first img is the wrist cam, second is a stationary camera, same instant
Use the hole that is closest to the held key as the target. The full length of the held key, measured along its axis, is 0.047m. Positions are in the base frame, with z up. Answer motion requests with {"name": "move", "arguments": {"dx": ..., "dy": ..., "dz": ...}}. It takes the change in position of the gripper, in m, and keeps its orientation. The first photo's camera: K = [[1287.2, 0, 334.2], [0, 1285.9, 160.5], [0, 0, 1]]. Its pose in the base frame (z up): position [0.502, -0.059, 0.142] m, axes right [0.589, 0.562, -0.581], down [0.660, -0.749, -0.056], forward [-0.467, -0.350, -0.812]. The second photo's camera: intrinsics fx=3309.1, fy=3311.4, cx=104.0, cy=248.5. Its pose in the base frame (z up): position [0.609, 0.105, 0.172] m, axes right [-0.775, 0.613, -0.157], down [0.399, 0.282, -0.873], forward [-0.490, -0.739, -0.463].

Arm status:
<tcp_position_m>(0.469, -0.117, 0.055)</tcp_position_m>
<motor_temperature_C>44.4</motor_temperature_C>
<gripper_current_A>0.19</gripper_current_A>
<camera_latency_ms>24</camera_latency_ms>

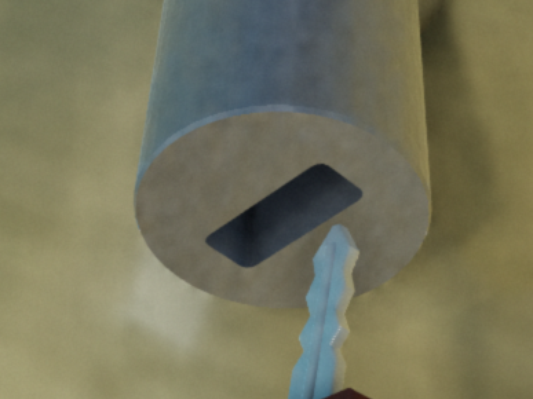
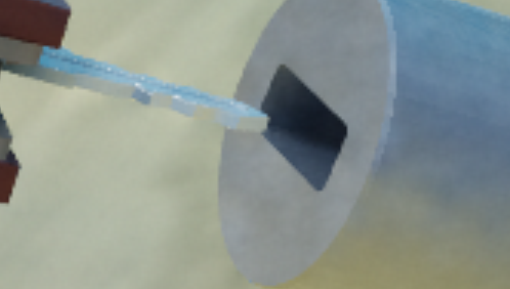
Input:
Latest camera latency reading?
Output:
24 ms
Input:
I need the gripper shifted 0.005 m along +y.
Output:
{"name": "move", "arguments": {"dx": 0.000, "dy": 0.005, "dz": 0.000}}
